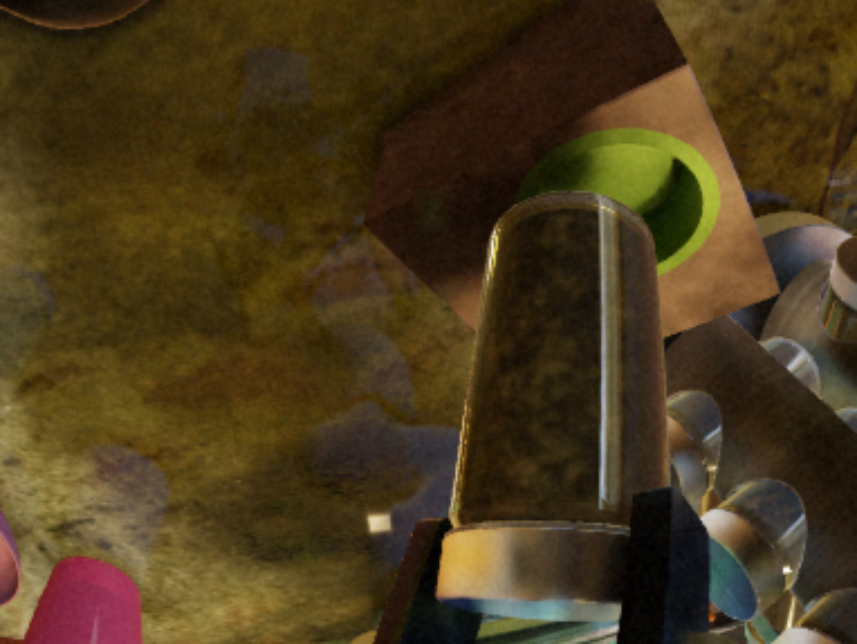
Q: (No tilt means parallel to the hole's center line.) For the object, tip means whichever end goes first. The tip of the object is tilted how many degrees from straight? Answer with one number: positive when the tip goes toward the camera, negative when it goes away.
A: +3.6°
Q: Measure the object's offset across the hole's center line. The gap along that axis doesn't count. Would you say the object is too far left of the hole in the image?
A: Yes
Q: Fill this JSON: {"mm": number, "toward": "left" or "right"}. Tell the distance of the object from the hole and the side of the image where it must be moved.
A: {"mm": 14, "toward": "right"}
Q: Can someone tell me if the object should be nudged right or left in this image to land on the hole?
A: It should be nudged right.
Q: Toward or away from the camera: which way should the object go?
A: Away from the camera
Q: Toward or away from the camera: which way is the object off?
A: Toward the camera
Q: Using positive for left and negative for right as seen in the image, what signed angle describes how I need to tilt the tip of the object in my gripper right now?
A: 5.0°
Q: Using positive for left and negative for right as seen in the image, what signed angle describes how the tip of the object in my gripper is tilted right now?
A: -5.0°
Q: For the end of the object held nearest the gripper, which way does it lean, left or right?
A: left
